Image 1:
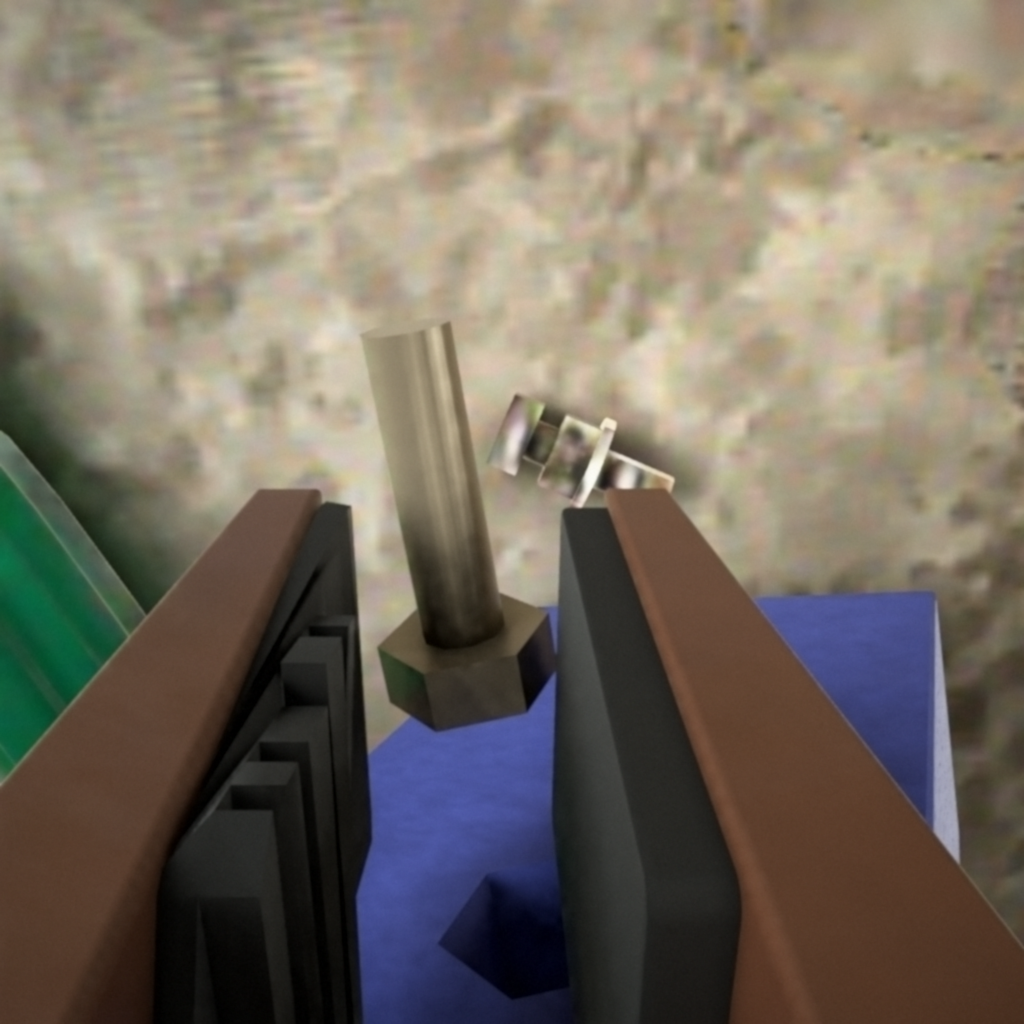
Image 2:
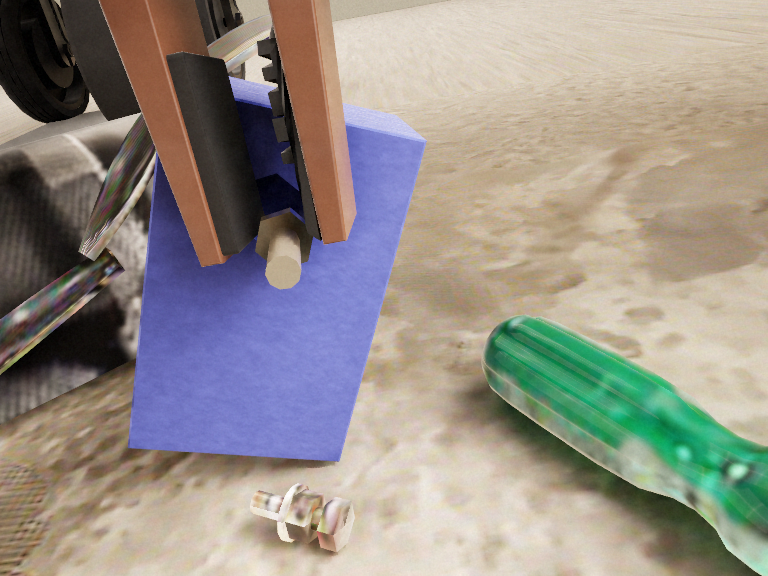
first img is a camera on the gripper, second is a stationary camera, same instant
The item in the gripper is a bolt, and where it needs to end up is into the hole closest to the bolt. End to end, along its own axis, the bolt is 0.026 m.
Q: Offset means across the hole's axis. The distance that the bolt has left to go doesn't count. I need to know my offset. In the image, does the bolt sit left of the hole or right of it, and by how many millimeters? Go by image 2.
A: Right of it, 2.7 mm

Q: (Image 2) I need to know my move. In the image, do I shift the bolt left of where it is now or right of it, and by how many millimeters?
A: Left of it, 2.7 mm

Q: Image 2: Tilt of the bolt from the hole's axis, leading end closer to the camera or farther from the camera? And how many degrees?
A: farther, 7°

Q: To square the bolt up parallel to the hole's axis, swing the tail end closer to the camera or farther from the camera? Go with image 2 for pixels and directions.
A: farther

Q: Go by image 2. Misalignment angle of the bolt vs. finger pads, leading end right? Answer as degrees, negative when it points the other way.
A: -10

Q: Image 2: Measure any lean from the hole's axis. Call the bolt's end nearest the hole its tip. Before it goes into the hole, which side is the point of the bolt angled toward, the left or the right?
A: It's angled toward the right.

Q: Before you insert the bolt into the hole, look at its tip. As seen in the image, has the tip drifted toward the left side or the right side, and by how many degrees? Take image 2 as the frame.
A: The right side, 2 degrees

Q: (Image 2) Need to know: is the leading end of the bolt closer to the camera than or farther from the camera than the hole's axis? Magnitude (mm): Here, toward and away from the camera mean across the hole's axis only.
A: closer, 0.6 mm
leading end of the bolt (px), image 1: (474, 684)
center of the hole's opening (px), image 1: (558, 916)
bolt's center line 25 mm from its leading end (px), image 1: (407, 343)
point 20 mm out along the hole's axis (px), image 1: (511, 673)
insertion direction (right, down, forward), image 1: [0.18, 0.96, 0.20]
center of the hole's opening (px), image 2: (270, 210)
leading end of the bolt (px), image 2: (284, 236)
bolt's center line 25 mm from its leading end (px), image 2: (283, 270)
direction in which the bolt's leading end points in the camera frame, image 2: [-0.15, -0.31, 0.94]
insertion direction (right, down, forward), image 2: [-0.19, -0.43, 0.88]
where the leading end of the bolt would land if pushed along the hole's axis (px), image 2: (281, 207)
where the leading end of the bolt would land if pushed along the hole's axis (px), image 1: (522, 923)

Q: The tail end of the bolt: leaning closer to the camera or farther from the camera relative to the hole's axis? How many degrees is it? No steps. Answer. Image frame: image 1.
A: closer, 8°

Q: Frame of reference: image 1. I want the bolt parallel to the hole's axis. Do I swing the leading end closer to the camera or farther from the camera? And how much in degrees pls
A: closer, 8°
